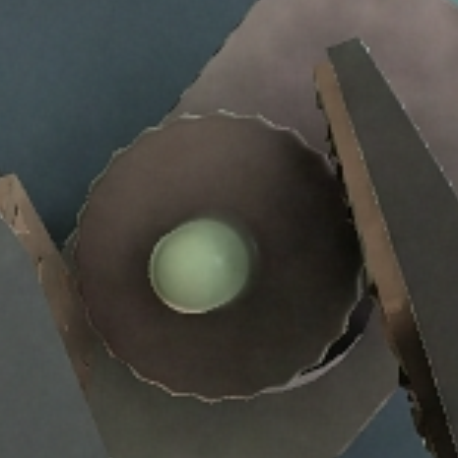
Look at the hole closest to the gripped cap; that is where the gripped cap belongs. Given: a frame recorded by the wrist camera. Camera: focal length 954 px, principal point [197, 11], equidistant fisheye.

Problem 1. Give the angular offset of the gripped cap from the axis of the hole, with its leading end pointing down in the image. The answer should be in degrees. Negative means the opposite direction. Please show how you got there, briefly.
Leading end at [224, 253]
20 mm back along its center line: [195, 268]
If it were straight, that would be at [188, 253]
The difference has a component of 14.5 px down in the image
At about 9.32 px/mm, that's 14.5 / 9.32 = 1.6 mm
Its rear end leans asin(1.6 / 20) = 5° that way, so its leading end points up in the image
So: -5
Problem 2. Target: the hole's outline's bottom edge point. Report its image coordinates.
[254, 393]
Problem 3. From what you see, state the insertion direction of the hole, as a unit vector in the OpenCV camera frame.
[0.22, 0.24, 0.94]
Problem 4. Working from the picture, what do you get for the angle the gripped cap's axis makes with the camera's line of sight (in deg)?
10°
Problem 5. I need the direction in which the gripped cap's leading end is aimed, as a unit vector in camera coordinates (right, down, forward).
[0.18, 0.17, 0.97]
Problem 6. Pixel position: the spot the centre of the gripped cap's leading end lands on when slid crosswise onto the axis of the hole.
[227, 275]
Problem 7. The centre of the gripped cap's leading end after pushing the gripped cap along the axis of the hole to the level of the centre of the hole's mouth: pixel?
[252, 252]
